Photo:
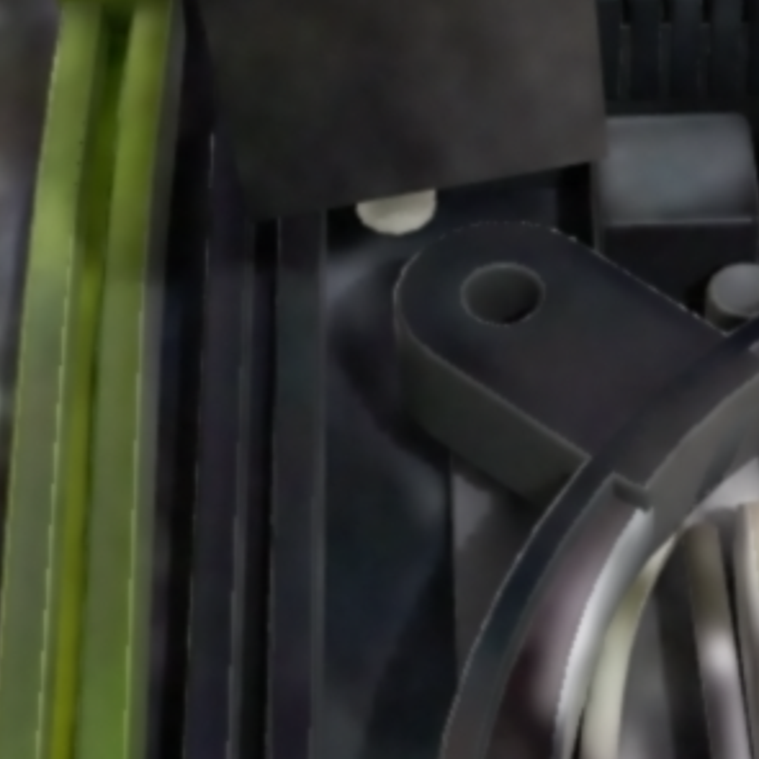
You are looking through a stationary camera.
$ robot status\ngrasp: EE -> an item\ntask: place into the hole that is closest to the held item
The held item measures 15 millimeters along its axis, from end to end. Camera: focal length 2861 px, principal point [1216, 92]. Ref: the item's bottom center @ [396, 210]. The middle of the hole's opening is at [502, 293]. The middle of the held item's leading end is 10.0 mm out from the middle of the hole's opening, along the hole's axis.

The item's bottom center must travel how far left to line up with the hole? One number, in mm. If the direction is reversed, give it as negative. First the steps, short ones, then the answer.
Bottom at [396, 210], hole at [502, 293]
Gap along the axis ≈ 10.0 mm
Pushed straight in, it lands at [403, 335]
Its miss has a component of 100.5 px left
Scale that way ≈ 18.57 px/mm
Offset = 100.5 / 18.57 = 5.4 mm
Answer: -5.4
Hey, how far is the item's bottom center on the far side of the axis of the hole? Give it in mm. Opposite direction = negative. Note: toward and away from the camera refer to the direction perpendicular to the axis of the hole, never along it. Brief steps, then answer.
Bottom at [396, 210], hole at [502, 293]
Gap along the axis ≈ 10.0 mm
Pushed straight in, it lands at [403, 335]
Its miss has a component of 36.0 px toward the camera
Scale that way ≈ 13.45 px/mm
Offset = 36.0 / 13.45 = 2.7 mm
Answer: -2.7
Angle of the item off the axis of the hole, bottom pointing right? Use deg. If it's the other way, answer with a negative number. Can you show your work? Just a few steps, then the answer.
Bottom at [396, 210]
10 mm back along its center line: [388, 75]
If it were straight, that would be at [388, 74]
The difference has a component of 0.4 px left
At about 20.63 px/mm, that's 0.4 / 20.63 = 0.0 mm
Its top leans asin(0.0 / 10) = 0° that way
Answer: 0
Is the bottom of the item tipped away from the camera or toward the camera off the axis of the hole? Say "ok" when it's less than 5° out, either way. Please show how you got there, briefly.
Bottom at [396, 210]
10 mm back along its center line: [388, 75]
If it were straight, that would be at [388, 74]
The difference has a component of 1.3 px toward the camera
At about 13.73 px/mm, that's 1.3 / 13.73 = 0.1 mm
Its top leans asin(0.1 / 10) = 1° that way, so its bottom points away from the camera
Answer: ok
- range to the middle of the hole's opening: 16.7 cm
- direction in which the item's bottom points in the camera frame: [-0.16, 0.71, 0.69]
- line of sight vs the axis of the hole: 42°
